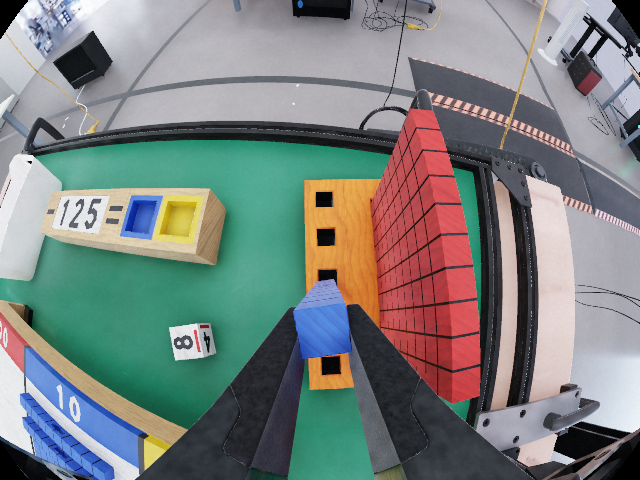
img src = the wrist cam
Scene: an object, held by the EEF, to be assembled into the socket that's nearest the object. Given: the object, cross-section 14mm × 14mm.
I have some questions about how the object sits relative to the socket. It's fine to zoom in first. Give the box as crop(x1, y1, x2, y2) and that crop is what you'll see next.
crop(280, 230, 380, 330)
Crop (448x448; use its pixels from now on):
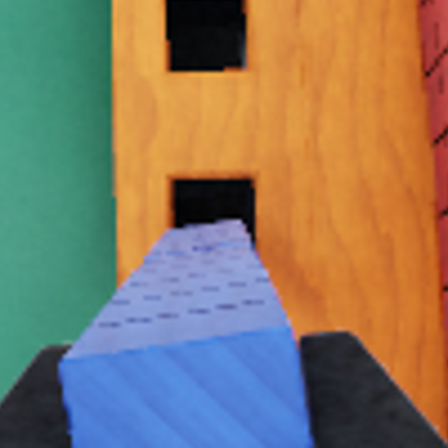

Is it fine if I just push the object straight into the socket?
No. Tilt the object's upper end 10.5° up in the image, pivoting on its bottom. Twist it 7.0° clockwise, as seen from its upper end. Move the object 1.1 mm right and 8.8 mm up in the image. Then slide it straight in.
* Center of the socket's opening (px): (214, 218)
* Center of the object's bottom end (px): (209, 263)
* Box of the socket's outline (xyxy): [168, 173, 260, 264]
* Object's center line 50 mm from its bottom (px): (206, 294)
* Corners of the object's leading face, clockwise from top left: (164, 231), (241, 218), (254, 295), (176, 307)
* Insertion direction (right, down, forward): [0.00, 0.28, 0.96]
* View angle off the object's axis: 4.8°
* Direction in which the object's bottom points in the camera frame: [0.03, 0.10, 0.99]

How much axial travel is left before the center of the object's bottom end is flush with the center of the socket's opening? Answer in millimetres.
Can't tell exactly when looking along the axis: roughly 0 to 12 mm. A look from the side would help.
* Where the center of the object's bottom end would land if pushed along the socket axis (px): (208, 266)
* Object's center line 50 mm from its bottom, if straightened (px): (219, 226)
